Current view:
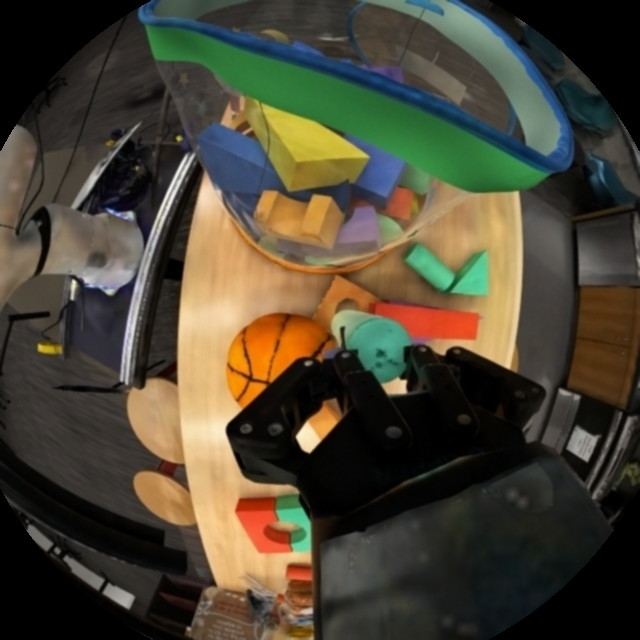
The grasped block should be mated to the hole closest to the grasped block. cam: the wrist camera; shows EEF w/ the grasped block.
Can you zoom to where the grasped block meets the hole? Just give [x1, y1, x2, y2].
[300, 270, 410, 380]
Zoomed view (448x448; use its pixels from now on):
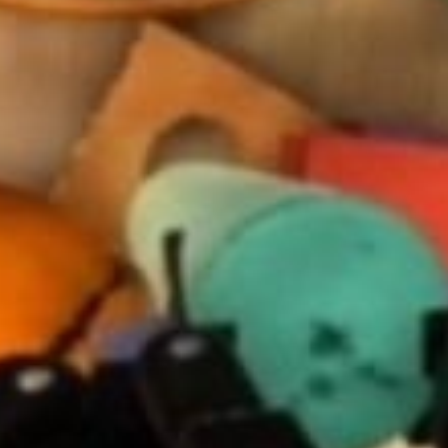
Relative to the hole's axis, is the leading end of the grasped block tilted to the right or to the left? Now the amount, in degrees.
Right, 2 deg
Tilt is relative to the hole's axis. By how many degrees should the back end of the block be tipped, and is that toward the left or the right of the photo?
2°, toward the right.
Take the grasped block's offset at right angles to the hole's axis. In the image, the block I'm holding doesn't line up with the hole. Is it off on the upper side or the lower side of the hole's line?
lower
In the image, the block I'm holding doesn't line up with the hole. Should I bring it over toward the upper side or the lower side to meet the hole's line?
upper
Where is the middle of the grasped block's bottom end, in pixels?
[192, 227]
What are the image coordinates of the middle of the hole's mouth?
[200, 173]
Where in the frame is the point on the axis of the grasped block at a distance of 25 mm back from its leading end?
[203, 235]
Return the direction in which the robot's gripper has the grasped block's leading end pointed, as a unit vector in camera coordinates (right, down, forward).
[-0.01, -0.06, 1.00]
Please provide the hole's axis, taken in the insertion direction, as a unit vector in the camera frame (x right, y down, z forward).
[-0.05, -0.08, 1.00]
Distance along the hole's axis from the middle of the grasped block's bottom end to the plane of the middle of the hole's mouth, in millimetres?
Hard to tell from nearly end-on: about 25 to 60 mm. A side view would settle it.
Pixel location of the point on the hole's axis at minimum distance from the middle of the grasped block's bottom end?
[228, 182]
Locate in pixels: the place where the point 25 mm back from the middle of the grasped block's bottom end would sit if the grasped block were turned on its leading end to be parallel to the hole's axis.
[207, 237]
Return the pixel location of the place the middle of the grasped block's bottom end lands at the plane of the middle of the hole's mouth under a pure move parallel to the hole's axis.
[169, 212]
